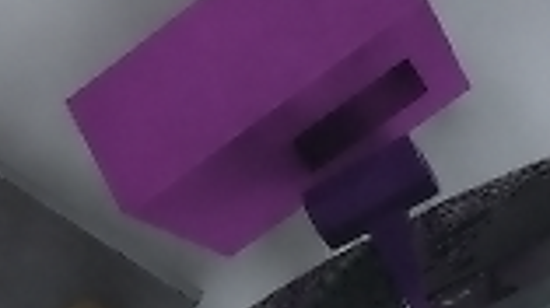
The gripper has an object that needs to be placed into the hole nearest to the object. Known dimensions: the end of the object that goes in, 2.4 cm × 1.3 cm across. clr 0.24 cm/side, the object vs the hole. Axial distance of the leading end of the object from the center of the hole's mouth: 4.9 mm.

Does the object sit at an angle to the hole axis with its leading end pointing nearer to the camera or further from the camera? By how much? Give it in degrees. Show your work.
If it were straight, the object would be seen about 67° from end-on
It's seen about 85° from end-on
Its back end leans 85 - 67 = 18° further from the camera, so its leading end points nearer to the camera
=> nearer, 18°
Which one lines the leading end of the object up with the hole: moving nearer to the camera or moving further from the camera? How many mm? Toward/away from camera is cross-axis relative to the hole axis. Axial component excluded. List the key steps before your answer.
Leading end at (355,163), hole at (356,119)
Gap along the axis ≈ 4.9 mm
Pushed straight in, it lands at (343,144)
Its miss has a component of 13.5 px further from the camera
Scale that way ≈ 2.16 px/mm
Offset = 13.5 / 2.16 = 6.2 mm
=> nearer, 6.2 mm
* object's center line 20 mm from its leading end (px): (405,253)
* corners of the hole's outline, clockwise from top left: (278,149), (407,56), (429,91), (311,174)
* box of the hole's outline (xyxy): [278, 56, 429, 174]
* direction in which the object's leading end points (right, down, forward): [-0.48, -0.87, 0.06]
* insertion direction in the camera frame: [-0.48, -0.79, 0.37]
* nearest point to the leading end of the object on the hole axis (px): (369,139)
